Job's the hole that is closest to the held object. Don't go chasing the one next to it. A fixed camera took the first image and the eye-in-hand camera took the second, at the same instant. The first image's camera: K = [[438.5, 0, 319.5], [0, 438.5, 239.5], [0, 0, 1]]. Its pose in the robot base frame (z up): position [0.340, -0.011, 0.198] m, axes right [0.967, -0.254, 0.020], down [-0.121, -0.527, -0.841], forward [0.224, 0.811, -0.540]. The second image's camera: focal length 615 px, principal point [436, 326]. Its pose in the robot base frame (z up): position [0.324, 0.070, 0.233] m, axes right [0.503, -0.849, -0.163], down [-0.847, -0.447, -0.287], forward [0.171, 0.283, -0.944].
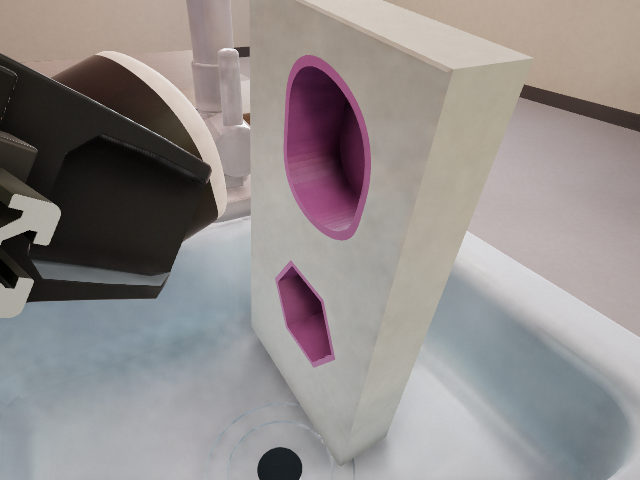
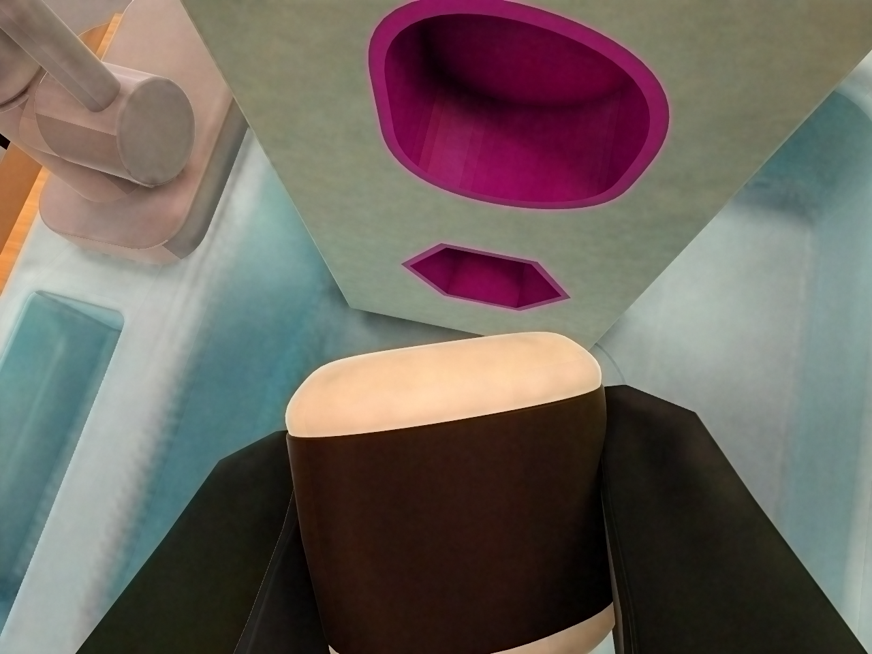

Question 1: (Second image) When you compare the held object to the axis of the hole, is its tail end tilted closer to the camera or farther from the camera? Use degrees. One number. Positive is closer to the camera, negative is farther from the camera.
-13
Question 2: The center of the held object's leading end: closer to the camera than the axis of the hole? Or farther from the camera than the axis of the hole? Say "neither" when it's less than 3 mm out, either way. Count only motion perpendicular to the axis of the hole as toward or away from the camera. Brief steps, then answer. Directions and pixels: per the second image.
The second image: leading end at [434, 343], hole at [507, 127]
The first image: leading end at [179, 132], hole at [319, 152]
Let g be the gap along the axis, d the offset away from the second image's camera, and s the offset to the right in the second image
s ≈ -3.1 mm
In the second image it looks 24.9 mm out along the axis: 0.84 g + 0.55 d + 0.01 s = 24.9
In the first image it looks -11.0 mm across the axis (down is positive): 0.8 d + 0.59 s = -11.0
Solving: g = 37.2 mm, d = -11.5 mm
Answer: closer
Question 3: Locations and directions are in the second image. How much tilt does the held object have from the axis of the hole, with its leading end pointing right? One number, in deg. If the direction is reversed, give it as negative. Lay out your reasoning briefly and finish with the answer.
Leading end at [434, 343]
30 mm back along its center line: [471, 601]
If it were straight, that would be at [372, 616]
The difference has a component of 97.0 px right
At about 9.14 px/mm, that's 97.0 / 9.14 = 10.6 mm
Its tail end leans asin(10.6 / 30) = 21° that way, so its leading end points left
Answer: -21
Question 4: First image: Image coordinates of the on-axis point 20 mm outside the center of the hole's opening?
[253, 167]
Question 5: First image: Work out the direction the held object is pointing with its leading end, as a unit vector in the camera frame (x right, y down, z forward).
[0.61, -0.62, 0.49]
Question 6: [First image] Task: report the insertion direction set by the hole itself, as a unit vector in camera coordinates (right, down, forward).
[0.84, -0.28, 0.46]
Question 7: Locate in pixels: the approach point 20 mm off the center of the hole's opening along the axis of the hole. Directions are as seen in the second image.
[480, 249]
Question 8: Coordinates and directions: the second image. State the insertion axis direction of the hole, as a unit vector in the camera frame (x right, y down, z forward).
[0.22, -0.94, 0.25]
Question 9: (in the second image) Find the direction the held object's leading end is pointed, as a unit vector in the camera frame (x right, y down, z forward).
[-0.14, -0.99, 0.04]
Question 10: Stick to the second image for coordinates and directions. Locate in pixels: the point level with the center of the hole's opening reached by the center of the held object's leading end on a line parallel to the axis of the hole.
[496, 74]
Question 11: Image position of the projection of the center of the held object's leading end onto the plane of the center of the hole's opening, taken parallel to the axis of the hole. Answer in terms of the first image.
[318, 109]
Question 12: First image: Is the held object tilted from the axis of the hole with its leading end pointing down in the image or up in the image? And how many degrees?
up, 22 deg
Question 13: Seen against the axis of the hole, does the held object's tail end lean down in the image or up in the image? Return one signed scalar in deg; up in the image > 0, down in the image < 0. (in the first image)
-22
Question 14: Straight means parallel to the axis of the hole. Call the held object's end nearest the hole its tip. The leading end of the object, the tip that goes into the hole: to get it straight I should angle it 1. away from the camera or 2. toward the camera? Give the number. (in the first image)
2
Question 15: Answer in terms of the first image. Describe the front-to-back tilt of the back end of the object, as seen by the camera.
Leaning toward the camera
